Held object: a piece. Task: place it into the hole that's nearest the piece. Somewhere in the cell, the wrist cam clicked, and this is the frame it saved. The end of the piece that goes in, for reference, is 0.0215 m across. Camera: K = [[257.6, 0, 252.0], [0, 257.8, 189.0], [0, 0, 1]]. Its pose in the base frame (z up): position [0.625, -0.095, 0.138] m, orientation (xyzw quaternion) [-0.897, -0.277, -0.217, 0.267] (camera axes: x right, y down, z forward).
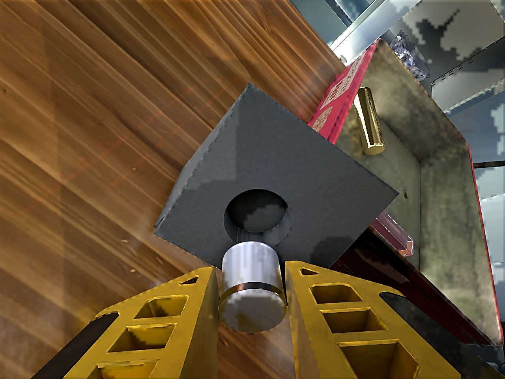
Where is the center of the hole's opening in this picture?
(257, 220)
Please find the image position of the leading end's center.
(250, 260)
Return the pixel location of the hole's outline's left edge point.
(223, 222)
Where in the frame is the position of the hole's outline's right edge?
(291, 219)
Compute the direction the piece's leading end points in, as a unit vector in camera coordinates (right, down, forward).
[-0.04, -0.53, 0.84]
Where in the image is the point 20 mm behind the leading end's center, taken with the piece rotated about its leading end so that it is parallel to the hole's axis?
(251, 299)
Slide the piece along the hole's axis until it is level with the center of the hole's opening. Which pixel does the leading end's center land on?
(250, 256)
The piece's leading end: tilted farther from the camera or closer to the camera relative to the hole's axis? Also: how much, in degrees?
Closer, 12°
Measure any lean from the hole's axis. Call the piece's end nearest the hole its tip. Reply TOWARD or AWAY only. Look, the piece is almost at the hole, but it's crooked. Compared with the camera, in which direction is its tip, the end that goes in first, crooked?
TOWARD
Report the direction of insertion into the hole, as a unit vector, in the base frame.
[0.00, 0.80, -0.60]
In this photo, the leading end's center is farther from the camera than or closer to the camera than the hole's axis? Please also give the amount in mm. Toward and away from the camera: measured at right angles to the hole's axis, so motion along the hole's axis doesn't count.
Farther, 15.8 mm
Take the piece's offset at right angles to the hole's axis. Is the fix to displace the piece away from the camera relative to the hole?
No
